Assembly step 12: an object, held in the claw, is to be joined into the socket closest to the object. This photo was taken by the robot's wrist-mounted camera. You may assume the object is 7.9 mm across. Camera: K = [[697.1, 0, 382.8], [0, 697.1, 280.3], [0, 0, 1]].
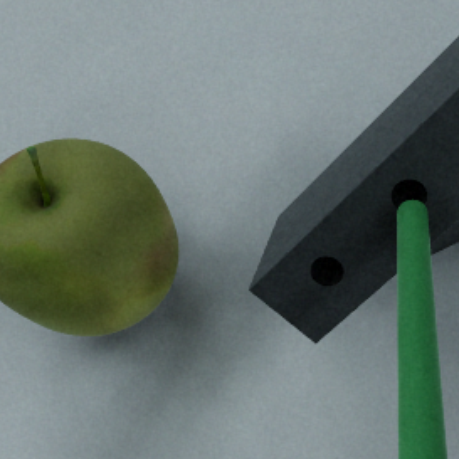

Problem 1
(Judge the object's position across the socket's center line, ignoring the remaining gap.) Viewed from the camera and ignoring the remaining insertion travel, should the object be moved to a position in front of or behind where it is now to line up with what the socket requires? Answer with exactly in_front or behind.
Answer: in_front

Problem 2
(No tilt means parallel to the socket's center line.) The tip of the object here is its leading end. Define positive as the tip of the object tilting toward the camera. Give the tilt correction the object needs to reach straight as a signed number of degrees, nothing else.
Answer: -4

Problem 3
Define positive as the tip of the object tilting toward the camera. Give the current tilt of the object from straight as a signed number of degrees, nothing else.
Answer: 4
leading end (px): (412,213)
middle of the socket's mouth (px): (409,196)
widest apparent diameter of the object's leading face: 31 px
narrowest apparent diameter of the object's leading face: 27 px
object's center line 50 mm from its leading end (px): (417,333)
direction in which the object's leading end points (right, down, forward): [0.01, -0.55, 0.83]
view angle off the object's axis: 28 degrees
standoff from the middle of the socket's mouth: 5.2 mm
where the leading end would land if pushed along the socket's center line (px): (412,205)
